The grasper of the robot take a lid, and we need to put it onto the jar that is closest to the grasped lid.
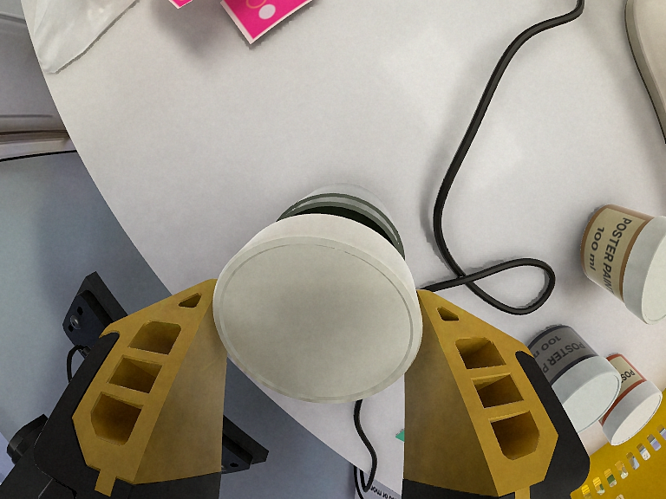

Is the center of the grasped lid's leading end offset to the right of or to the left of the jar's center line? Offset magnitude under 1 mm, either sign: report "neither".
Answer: neither
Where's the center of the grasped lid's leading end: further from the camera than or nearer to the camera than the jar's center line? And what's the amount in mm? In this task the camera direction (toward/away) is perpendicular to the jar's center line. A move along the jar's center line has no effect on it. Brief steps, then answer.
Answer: Leading end at (320, 304), jar at (329, 276)
Gap along the axis ≈ 12.4 mm
Pushed straight on, it lands at (326, 287)
Its miss has a component of 11.2 px further from the camera
Scale that way ≈ 2.8 px/mm
Offset = 11.2 / 2.8 = 4.0 mm
So: 4.0 mm further
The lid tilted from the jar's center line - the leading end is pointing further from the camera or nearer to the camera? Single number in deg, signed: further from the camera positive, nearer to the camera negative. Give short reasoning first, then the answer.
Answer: Leading end at (320, 304)
10 mm back along its center line: (314, 325)
If it were straight, that would be at (315, 322)
The difference has a component of 2.9 px further from the camera
At about 3.19 px/mm, that's 2.9 / 3.19 = 0.9 mm
Its back end leans asin(0.9 / 10) = 5° that way, so its leading end points nearer to the camera
So: -5
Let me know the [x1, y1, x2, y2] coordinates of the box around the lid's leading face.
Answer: [233, 213, 415, 370]
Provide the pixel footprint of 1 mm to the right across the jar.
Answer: 3.1
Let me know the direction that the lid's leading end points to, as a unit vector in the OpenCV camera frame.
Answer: [0.13, -0.38, 0.92]
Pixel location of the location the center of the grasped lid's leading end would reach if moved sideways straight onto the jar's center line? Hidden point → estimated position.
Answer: (324, 293)
